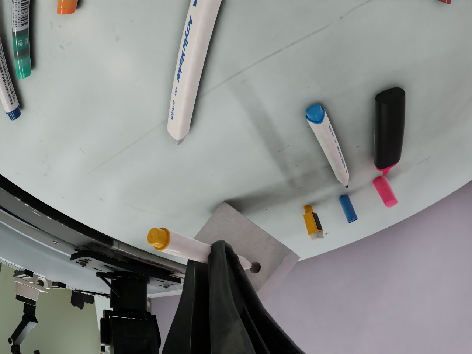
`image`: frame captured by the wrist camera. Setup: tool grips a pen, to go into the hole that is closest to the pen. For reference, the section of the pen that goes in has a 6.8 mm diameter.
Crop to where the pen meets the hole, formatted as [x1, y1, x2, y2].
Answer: [210, 220, 310, 320]
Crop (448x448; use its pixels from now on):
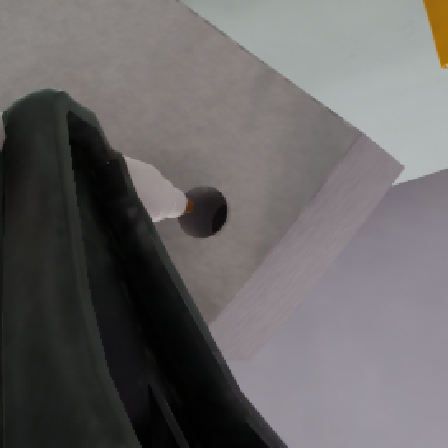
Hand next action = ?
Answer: Tilt the pen's back end 3° up in the image, pivoting on its leading end. Move the pen 2.3 mm farther from the camera. Then push it straight in.
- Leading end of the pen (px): [188, 206]
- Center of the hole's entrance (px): [202, 212]
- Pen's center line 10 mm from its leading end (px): [160, 199]
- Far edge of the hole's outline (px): [179, 203]
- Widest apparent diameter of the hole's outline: 54 px
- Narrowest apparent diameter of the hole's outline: 49 px
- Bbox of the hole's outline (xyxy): [177, 185, 227, 238]
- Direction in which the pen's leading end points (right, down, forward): [0.47, 0.45, 0.76]
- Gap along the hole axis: 10.2 mm
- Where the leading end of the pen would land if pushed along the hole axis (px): [213, 216]
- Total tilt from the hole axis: 3°
